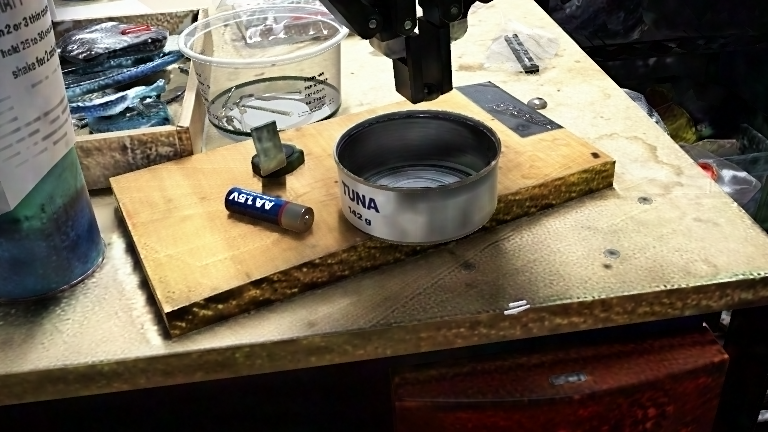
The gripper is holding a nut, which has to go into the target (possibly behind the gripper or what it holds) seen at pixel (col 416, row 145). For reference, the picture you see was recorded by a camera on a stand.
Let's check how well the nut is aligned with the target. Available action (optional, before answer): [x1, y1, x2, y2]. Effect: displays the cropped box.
[250, 0, 600, 350]
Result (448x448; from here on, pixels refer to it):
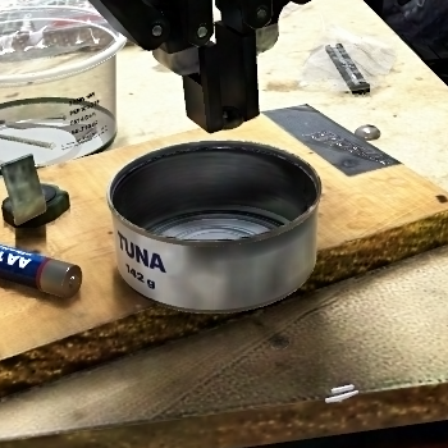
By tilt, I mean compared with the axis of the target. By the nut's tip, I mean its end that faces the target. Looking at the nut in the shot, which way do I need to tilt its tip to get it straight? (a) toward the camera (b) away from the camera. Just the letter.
a
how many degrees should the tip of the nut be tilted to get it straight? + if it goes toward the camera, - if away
+5°
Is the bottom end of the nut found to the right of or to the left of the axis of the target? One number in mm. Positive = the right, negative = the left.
5.9
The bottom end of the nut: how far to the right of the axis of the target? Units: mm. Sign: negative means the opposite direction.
5.9
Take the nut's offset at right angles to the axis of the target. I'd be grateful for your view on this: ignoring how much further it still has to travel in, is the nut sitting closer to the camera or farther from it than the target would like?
farther
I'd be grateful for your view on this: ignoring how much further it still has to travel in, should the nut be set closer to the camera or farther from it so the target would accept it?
closer
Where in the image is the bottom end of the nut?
(225, 121)
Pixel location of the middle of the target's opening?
(213, 186)
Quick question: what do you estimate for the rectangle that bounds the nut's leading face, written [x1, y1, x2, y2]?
[207, 113, 244, 130]
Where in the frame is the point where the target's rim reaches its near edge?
(214, 239)
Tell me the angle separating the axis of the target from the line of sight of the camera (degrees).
63 degrees
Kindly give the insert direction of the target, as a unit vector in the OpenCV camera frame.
[0.06, 0.84, 0.54]
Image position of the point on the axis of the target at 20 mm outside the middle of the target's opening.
(211, 140)
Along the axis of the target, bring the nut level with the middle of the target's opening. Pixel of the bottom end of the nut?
(227, 161)
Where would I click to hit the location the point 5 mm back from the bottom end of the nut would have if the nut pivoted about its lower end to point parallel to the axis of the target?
(225, 110)
